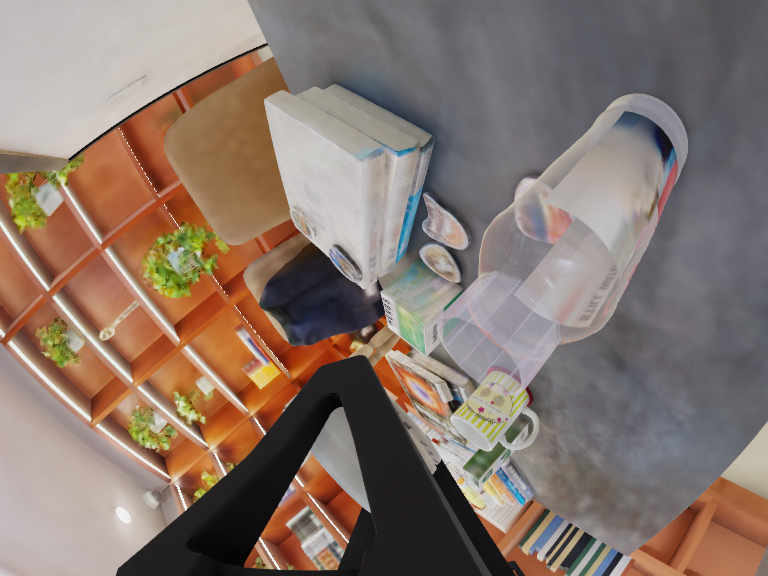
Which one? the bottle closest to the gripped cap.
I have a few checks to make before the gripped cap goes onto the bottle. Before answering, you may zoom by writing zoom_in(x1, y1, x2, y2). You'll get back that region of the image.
zoom_in(310, 290, 590, 570)
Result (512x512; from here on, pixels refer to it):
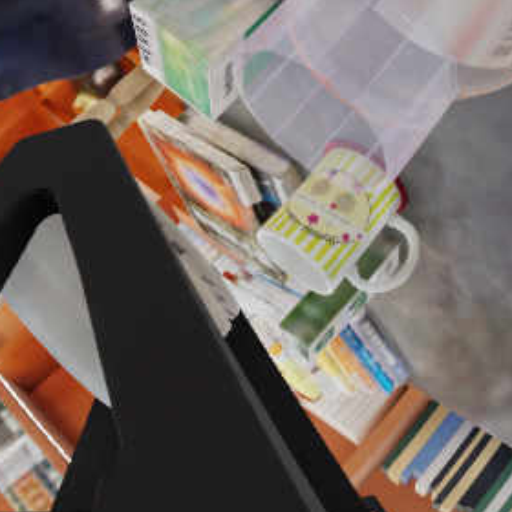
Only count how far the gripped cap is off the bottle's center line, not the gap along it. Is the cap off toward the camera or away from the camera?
away from the camera
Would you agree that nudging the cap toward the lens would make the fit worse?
No
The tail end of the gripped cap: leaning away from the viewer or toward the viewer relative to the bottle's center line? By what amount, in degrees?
away, 1°
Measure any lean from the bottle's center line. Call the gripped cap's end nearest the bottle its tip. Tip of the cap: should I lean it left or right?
Left.
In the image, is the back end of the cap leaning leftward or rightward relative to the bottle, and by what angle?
Leftward, 3°
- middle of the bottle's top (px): (308, 122)
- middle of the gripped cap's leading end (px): (157, 230)
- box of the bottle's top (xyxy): [230, 44, 393, 193]
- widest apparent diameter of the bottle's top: 203 px
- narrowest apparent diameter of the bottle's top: 85 px
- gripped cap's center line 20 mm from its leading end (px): (65, 311)
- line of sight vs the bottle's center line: 66°
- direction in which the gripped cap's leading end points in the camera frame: [0.74, -0.59, 0.32]
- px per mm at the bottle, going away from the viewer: 2.4
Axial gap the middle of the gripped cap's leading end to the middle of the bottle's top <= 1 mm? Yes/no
no
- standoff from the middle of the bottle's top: 31.1 mm
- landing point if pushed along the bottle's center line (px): (280, 103)
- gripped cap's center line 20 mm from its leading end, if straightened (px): (68, 315)
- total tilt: 3°
